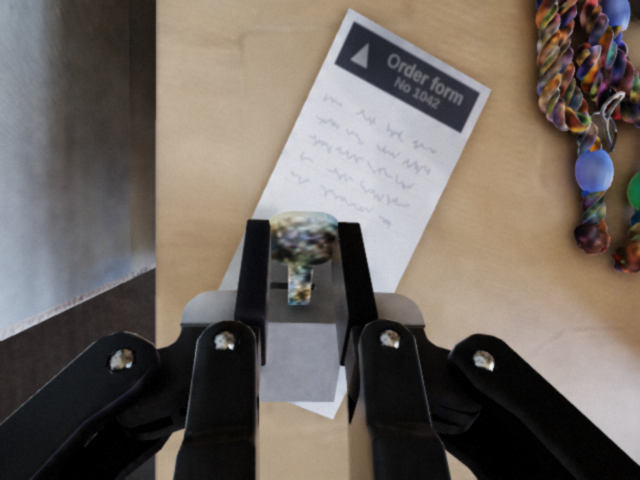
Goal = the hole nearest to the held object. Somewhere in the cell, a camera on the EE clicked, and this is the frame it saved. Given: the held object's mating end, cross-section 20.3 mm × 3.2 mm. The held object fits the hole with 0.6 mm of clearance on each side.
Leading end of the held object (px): (298,301)
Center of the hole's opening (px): (290,285)
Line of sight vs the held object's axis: 28°
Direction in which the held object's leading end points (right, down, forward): [-0.08, 0.60, 0.80]
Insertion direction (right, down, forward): [-0.09, 0.86, 0.51]
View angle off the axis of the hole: 52°
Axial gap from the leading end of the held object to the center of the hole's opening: 1.2 mm
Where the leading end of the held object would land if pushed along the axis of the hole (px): (298,303)

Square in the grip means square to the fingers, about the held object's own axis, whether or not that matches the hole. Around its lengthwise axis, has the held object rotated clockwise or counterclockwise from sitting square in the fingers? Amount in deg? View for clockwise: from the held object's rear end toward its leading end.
2° counterclockwise

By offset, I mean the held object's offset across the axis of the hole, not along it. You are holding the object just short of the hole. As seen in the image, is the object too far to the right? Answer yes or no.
Yes

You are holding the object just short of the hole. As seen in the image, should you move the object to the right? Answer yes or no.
No

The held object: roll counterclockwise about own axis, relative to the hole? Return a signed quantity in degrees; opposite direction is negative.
+2

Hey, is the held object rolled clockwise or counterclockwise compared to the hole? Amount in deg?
2° counterclockwise

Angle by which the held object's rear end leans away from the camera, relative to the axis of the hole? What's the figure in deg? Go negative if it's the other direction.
-22

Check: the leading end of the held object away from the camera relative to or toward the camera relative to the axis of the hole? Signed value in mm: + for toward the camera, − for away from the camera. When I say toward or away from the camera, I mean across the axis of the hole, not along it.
+11.3

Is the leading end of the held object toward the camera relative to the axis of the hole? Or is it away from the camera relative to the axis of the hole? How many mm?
11.3 mm toward
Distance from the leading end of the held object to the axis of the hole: 11.9 mm
